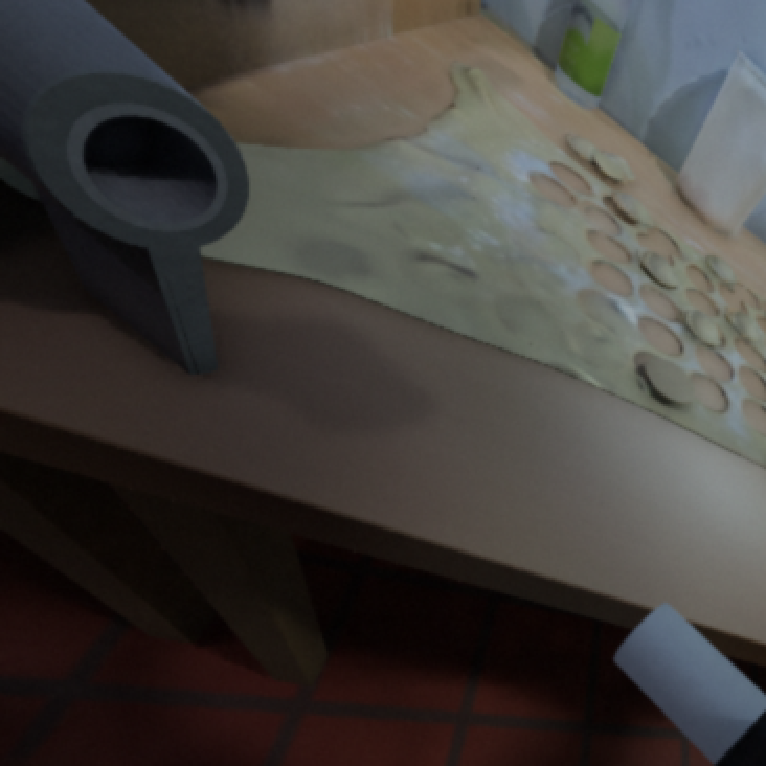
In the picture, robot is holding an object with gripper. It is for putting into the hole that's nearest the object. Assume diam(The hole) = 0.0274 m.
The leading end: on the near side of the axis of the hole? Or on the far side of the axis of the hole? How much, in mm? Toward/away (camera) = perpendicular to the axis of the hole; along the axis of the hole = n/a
near side, 2.3 mm

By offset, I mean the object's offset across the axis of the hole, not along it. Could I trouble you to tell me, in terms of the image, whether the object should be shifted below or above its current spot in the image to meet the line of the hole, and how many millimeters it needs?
Above, 9.3 mm

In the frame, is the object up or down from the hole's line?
It's down from the line in the frame.

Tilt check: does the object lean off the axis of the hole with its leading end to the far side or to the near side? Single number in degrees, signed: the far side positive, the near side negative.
+21.3

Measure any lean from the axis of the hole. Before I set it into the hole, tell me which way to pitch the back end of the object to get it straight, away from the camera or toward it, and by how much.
Away from the camera by 21.3°
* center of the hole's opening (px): (156, 174)
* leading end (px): (641, 631)
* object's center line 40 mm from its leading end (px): (738, 726)
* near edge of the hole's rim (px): (100, 122)
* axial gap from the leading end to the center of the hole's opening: 189.4 mm
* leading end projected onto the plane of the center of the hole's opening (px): (117, 185)
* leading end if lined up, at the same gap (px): (658, 607)
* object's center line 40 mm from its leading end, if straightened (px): (732, 708)
